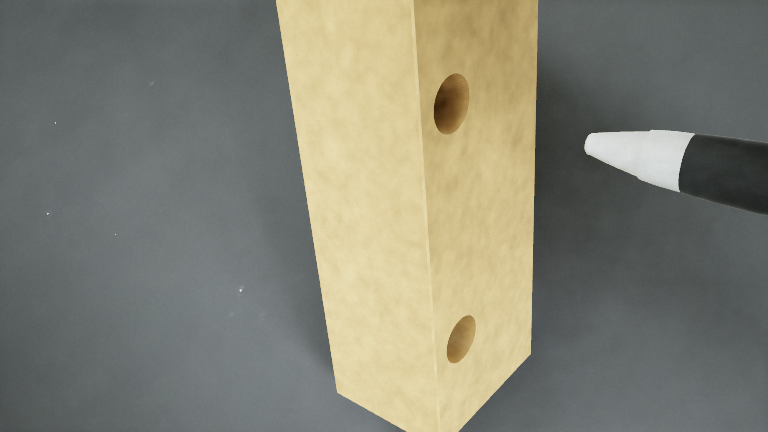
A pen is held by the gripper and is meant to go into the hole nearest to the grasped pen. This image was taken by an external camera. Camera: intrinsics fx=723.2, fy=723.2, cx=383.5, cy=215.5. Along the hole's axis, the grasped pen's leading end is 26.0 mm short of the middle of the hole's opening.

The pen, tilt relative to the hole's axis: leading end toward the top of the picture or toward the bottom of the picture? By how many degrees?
1 degree down
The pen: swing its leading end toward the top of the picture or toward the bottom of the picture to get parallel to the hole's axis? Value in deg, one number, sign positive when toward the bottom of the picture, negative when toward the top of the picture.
-1
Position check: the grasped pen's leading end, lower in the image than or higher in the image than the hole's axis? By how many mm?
2 mm lower
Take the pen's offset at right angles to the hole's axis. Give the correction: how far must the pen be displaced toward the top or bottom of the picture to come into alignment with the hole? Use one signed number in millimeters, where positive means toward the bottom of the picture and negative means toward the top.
-2 mm
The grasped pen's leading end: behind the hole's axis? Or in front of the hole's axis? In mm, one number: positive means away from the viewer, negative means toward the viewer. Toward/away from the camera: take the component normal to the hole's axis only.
9
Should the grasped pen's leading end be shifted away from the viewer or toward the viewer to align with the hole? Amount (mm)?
9 mm toward
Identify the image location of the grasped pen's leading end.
x=588, y=143
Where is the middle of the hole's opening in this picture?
x=452, y=104
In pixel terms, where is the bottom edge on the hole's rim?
x=445, y=134
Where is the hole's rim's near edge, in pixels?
x=434, y=100
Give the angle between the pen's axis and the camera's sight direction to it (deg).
69
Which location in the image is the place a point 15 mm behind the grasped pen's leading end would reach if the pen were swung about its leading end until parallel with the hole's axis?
x=667, y=160
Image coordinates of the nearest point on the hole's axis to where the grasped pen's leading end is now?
x=571, y=129
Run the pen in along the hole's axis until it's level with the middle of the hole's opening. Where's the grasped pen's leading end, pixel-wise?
x=473, y=117
